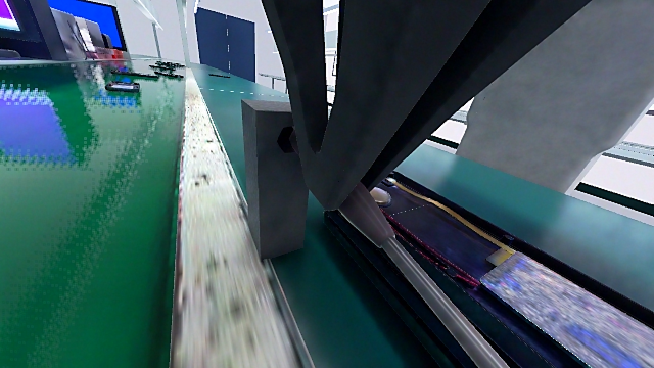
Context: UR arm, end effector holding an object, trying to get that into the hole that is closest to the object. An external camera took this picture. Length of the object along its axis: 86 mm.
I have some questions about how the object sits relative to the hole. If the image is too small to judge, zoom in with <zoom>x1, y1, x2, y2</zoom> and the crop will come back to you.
<zoom>250, 80, 360, 190</zoom>
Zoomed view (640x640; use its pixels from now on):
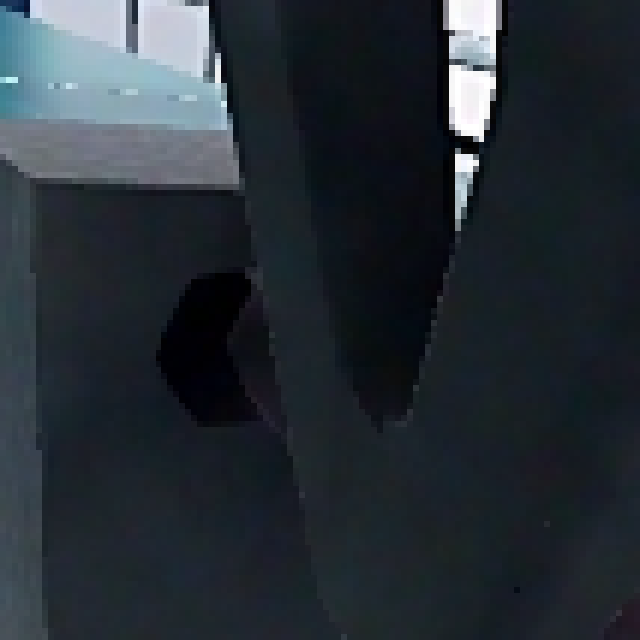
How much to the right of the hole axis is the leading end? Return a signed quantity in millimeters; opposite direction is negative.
+2.9
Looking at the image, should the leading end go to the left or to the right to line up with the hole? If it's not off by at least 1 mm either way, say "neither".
left
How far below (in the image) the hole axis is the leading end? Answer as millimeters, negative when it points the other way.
-1.3
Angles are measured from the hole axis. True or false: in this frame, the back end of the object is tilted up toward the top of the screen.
False
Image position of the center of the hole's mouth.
(239, 349)
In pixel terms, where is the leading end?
(284, 328)
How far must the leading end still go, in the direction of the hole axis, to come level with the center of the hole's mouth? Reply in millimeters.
1.3 mm
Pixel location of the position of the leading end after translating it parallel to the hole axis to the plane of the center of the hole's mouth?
(277, 323)
